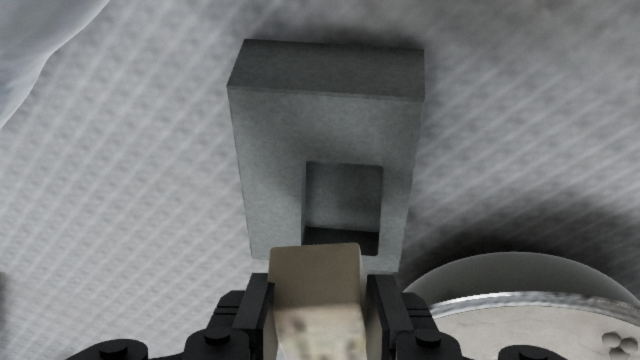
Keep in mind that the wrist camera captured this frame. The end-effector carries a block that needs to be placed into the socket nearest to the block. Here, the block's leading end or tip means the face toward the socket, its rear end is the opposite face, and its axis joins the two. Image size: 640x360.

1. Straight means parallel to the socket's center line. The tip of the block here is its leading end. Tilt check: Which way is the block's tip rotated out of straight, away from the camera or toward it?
The tip is rotated 7.5° toward the camera.
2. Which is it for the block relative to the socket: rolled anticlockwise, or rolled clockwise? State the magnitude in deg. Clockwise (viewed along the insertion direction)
Anticlockwise, 6.6°
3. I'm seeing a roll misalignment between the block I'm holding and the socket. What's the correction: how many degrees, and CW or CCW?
6.6° CW
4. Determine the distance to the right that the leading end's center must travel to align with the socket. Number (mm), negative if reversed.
+2.5
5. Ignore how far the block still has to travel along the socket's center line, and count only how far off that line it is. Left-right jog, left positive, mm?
-2.5 mm
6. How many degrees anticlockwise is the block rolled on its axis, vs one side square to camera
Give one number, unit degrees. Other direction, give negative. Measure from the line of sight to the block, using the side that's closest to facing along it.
+7.8
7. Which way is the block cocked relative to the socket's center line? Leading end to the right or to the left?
Left
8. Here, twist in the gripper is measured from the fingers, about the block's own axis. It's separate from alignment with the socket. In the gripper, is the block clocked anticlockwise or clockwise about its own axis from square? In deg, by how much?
Anticlockwise, 7.8°
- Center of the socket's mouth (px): (340, 211)
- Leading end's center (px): (323, 281)
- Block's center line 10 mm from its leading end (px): (322, 313)
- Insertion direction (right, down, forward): [0.12, -0.70, 0.70]
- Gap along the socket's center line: 27.3 mm
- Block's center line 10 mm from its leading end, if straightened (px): (318, 311)
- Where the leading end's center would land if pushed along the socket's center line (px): (332, 210)
